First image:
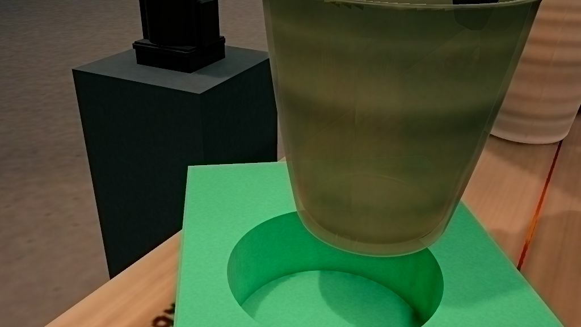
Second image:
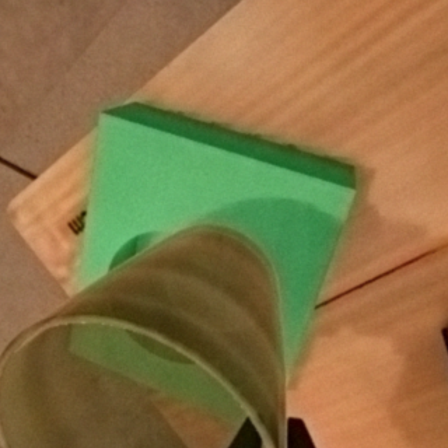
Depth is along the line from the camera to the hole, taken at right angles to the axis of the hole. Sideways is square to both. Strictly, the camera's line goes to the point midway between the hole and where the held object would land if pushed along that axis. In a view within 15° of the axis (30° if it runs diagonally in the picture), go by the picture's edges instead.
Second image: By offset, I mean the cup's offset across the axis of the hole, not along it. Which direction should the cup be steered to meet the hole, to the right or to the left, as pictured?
It should be steered to the left.
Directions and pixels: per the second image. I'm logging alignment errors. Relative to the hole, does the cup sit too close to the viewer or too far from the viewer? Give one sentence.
It sits too close to the viewer.
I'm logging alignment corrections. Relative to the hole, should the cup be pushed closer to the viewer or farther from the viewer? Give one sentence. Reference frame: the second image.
It should be pushed farther from the viewer.
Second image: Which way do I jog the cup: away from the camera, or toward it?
away
